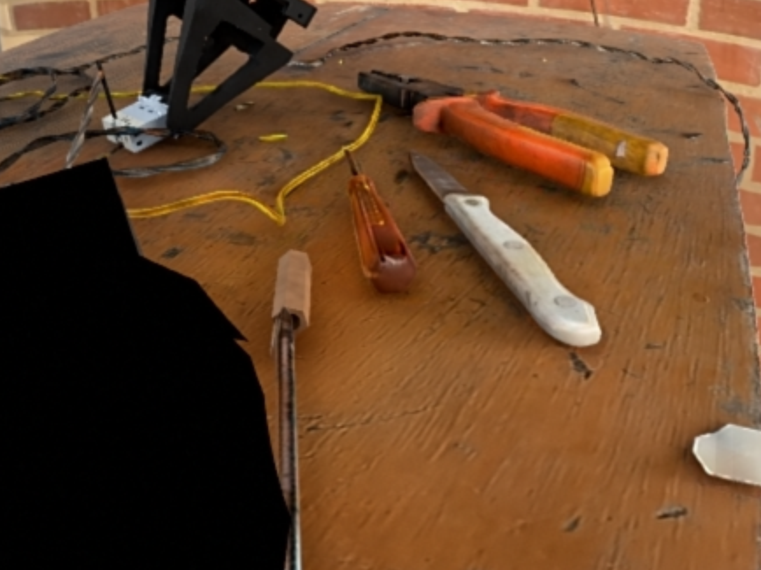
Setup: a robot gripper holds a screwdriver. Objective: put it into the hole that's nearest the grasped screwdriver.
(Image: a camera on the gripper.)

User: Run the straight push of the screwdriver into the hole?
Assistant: No. Swing the screwdriver's tail end 4° left, pivoting on its leading end. Move the screwdriver 2.4 mm right and 7.3 mm farther from the camera. Then slide it straight in.

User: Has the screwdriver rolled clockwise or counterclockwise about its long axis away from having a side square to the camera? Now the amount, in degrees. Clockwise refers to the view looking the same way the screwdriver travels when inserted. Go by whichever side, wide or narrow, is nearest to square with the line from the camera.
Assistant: Can't tell exactly from this view: somewhere between 39° clockwise and 10° clockwise. A closer look or another angle would help.
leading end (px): (283, 307)
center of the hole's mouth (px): (290, 322)
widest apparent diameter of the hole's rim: 21 px
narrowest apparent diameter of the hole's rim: 17 px
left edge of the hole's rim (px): (279, 321)
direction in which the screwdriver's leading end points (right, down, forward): [-0.05, -0.53, 0.84]
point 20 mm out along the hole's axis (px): (287, 361)
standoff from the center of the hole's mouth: 3.3 mm
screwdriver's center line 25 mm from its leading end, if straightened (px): (278, 357)
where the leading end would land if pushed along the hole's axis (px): (284, 301)
